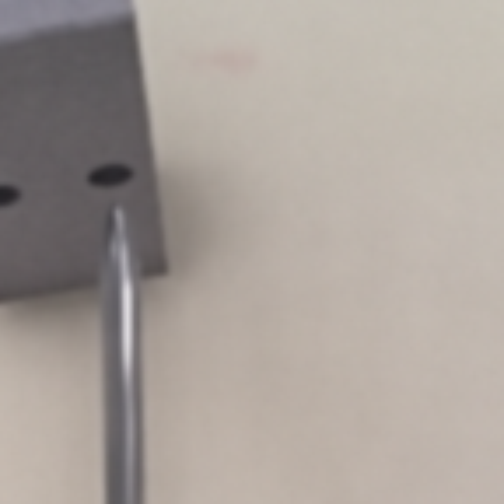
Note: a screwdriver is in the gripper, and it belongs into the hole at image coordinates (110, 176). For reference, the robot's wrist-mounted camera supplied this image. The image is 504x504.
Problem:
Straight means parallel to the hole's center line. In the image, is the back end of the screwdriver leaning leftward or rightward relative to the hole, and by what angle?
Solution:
Leftward, 7.5°

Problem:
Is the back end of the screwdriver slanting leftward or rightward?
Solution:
It slants leftward.

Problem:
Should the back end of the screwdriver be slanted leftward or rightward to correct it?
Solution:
It should be slanted rightward.

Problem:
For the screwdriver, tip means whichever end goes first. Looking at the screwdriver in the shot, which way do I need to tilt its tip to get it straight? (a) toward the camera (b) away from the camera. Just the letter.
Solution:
b

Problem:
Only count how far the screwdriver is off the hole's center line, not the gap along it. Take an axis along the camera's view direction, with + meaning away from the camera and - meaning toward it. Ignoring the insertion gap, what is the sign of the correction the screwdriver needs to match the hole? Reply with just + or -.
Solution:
+
